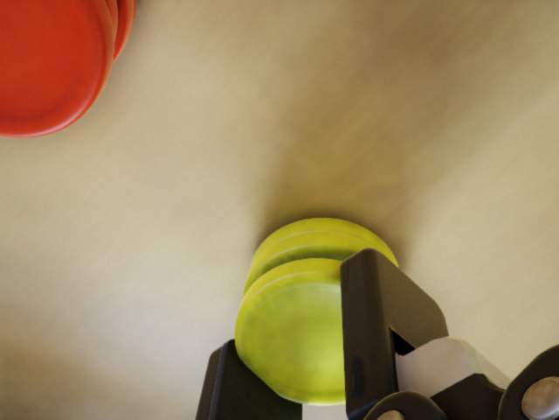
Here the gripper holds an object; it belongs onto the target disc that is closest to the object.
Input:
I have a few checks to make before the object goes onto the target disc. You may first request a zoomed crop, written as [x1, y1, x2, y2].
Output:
[130, 100, 450, 420]
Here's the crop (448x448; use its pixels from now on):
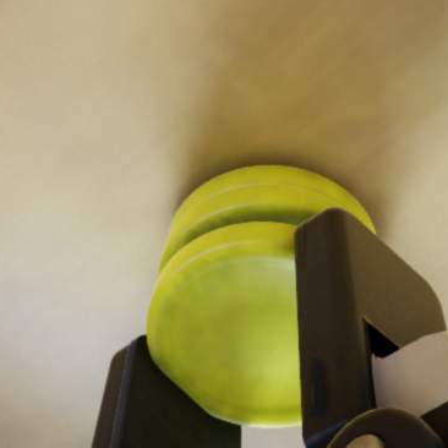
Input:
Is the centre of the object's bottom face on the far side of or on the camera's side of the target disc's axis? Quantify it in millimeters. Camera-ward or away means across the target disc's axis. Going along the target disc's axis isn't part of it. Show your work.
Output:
Leading end at (265, 316), target disc at (268, 296)
Gap along the axis ≈ 3.7 mm
Pushed straight on, it lands at (266, 297)
Its miss has a component of 1.5 px away from the camera
Scale that way ≈ 5.34 px/mm
Offset = 1.5 / 5.34 = 0.3 mm
Answer: 0.3 mm to the far side
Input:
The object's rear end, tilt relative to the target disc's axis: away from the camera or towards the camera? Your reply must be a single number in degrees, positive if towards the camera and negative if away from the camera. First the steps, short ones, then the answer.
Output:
Leading end at (265, 316)
10 mm back along its center line: (262, 365)
If it were straight, that would be at (262, 369)
The difference has a component of 4.5 px towards the camera
At about 5.54 px/mm, that's 4.5 / 5.54 = 0.8 mm
Its rear end leans asin(0.8 / 10) = 5° that way, so its leading end points away from the camera
Answer: 5
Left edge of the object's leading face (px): (151, 308)
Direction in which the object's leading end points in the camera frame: [0.09, -0.47, 0.88]
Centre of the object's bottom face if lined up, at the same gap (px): (267, 314)
